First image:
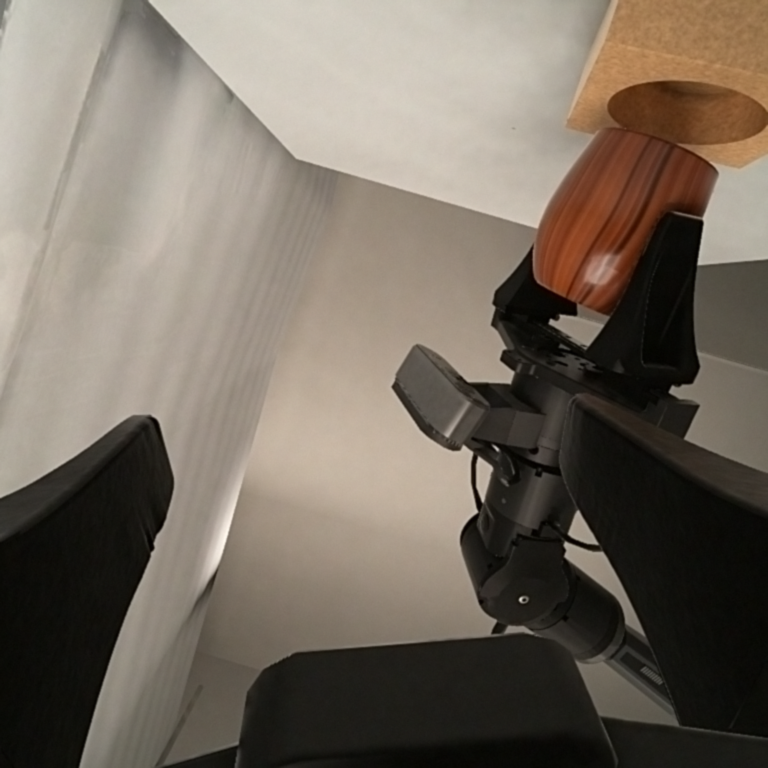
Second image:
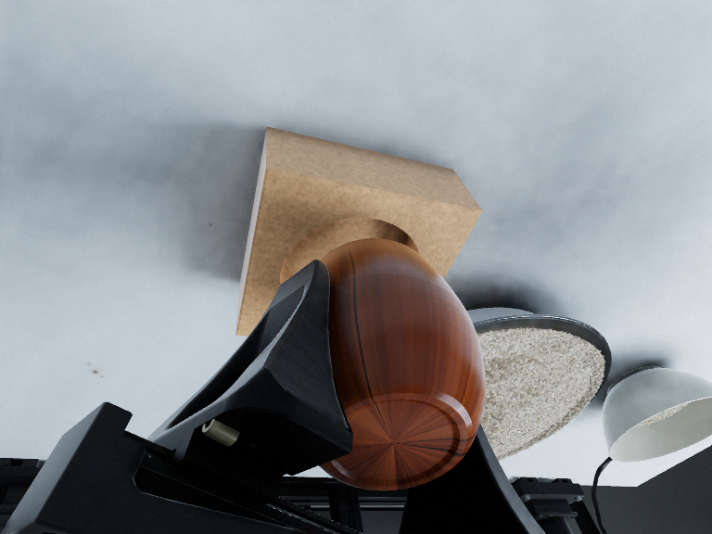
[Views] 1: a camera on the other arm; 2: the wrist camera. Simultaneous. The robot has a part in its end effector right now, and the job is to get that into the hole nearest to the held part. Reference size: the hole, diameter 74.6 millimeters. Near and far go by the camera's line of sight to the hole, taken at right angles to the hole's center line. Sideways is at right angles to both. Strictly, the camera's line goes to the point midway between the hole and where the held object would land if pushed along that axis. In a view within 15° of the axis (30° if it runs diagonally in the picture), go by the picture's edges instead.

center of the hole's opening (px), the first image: x=682, y=116
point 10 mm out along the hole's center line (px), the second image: x=355, y=290
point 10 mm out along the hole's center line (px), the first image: x=675, y=136
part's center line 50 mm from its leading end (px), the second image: x=382, y=371
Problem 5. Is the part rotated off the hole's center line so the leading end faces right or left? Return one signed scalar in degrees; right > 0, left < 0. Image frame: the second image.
+4
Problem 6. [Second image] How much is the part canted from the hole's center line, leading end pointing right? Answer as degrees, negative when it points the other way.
+4
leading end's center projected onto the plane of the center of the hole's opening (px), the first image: x=672, y=110
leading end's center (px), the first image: x=656, y=152
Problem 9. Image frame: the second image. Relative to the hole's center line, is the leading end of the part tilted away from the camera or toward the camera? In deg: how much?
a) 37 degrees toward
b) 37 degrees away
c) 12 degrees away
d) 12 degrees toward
c
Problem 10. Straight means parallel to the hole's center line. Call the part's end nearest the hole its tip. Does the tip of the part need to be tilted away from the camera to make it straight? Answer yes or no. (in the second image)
no
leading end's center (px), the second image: x=370, y=296
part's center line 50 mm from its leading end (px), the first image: x=604, y=245
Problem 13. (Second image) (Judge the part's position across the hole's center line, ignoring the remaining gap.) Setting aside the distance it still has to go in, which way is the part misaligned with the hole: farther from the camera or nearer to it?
Nearer
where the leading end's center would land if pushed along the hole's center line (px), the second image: x=363, y=268
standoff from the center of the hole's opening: 21 mm
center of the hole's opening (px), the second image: x=352, y=277
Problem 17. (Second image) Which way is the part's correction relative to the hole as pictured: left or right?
Left
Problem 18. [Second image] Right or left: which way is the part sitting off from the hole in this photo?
right
